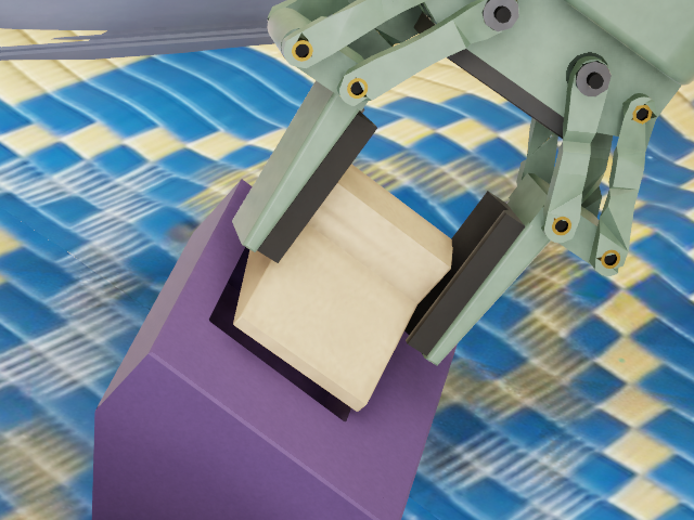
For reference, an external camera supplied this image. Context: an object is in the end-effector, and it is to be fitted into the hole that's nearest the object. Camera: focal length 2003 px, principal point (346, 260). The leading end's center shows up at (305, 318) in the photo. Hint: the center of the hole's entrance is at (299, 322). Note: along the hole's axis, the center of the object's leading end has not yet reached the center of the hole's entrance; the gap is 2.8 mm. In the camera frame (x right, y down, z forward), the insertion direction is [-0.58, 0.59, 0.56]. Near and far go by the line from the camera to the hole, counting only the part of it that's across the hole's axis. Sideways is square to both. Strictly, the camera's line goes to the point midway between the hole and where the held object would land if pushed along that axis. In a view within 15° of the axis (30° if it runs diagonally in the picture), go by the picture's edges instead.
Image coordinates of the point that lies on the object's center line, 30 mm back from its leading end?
(369, 261)
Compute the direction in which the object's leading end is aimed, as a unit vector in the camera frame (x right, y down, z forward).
[-0.64, 0.58, 0.50]
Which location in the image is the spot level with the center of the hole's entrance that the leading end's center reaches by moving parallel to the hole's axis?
(299, 323)
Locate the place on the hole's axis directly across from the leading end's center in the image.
(304, 317)
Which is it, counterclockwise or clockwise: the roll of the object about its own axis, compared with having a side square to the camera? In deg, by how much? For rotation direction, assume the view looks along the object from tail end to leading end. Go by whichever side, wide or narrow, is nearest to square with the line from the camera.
Counterclockwise, 23°
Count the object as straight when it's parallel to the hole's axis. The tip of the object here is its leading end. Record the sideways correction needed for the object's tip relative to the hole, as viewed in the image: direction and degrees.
Right, 3°
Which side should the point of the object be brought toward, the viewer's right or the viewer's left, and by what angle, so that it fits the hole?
The viewer's right, 3°
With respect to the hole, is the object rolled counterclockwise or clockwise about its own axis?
Counterclockwise
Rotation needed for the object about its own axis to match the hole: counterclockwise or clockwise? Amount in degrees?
Clockwise, 8°
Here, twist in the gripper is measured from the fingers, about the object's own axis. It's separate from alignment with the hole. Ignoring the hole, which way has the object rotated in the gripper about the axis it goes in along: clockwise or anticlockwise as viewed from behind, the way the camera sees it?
clockwise
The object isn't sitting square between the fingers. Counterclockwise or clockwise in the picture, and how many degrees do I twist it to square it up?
Counterclockwise, 4°
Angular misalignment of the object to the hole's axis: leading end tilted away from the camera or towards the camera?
Towards
